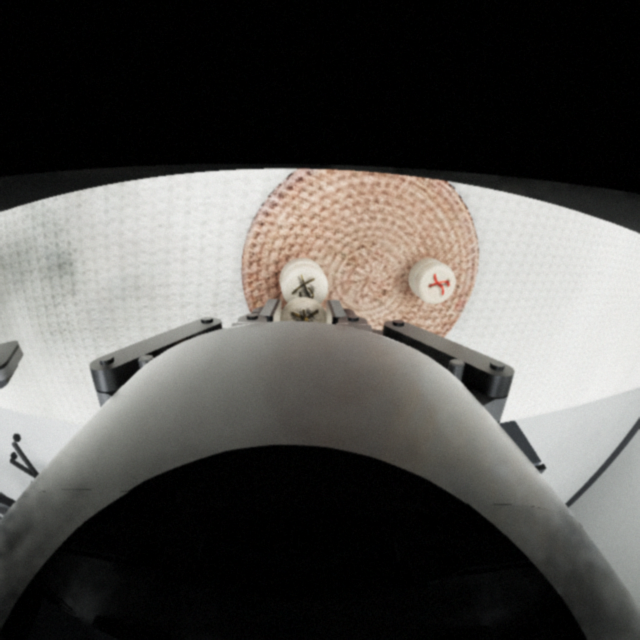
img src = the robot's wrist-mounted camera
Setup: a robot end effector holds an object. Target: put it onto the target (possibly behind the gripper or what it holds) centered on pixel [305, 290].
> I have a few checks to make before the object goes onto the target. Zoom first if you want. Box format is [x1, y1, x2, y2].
[230, 240, 390, 400]
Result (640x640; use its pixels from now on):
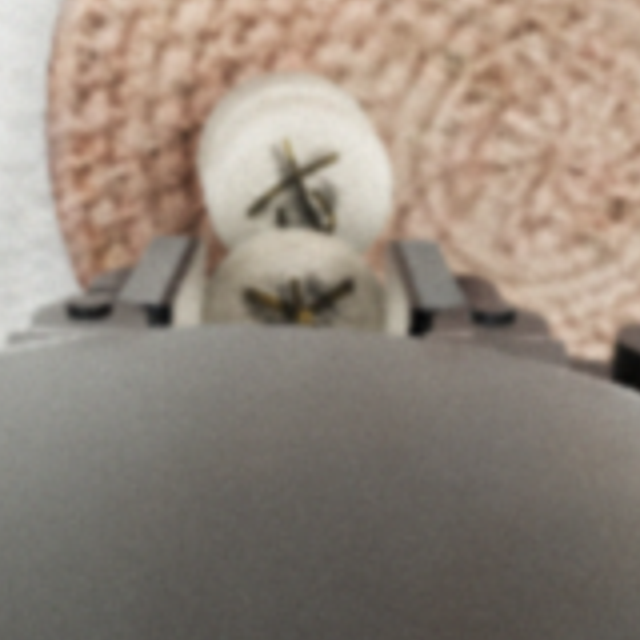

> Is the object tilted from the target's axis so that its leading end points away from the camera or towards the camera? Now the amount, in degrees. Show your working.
If it were straight, the object would be seen about 30° from end-on
It's seen about 16° from end-on
Its back end leans 30 - 16 = 14° towards the camera, so its leading end points away from the camera
Answer: 14° away

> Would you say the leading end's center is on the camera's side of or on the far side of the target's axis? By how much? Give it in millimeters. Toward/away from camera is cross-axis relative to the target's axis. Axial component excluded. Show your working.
Leading end at (294, 316), target at (300, 200)
Gap along the axis ≈ 4.4 mm
Pushed straight on, it lands at (292, 301)
Its miss has a component of 99.3 px away from the camera
Scale that way ≈ 6.33 px/mm
Offset = 99.3 / 6.33 = 15.7 mm
Answer: 15.7 mm to the far side
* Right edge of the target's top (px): (392, 189)
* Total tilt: 14°
